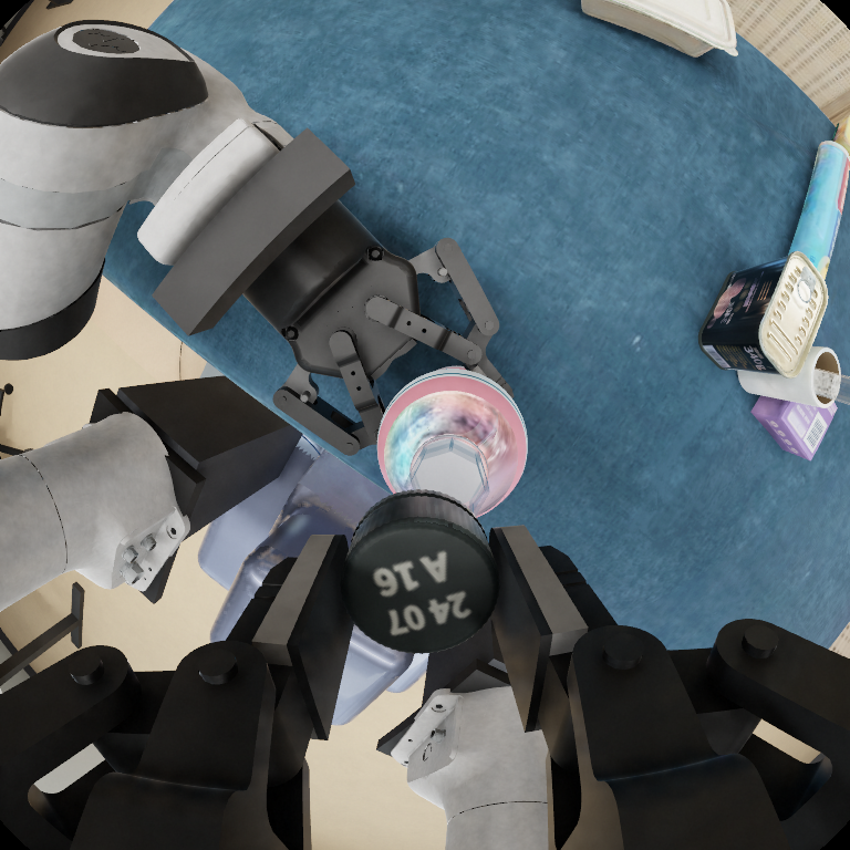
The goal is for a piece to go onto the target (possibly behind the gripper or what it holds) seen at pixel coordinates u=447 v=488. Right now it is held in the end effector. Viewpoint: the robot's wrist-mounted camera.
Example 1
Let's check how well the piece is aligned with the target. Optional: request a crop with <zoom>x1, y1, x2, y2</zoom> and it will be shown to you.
<zoom>310, 380, 550, 620</zoom>
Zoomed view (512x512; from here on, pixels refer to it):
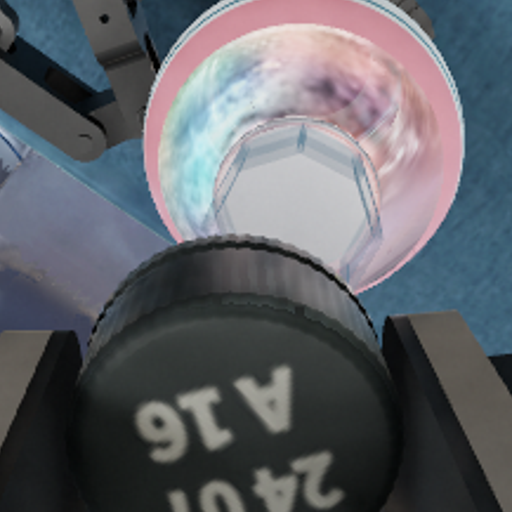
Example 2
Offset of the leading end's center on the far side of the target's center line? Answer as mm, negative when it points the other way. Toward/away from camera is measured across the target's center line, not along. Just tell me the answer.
+5
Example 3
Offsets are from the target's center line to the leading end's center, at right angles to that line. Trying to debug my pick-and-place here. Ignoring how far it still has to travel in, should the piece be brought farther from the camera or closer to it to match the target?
Closer
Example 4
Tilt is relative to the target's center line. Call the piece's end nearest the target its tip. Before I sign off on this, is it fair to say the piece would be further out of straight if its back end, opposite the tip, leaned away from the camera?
No
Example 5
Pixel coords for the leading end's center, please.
[233, 372]
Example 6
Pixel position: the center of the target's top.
[292, 231]
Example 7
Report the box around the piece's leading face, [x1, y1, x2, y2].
[89, 233, 378, 493]
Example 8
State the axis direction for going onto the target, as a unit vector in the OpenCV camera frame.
[0.10, -0.16, 0.98]
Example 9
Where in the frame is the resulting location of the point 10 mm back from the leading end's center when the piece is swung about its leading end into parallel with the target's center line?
[222, 419]
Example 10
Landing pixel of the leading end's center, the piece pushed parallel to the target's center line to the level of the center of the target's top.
[259, 261]
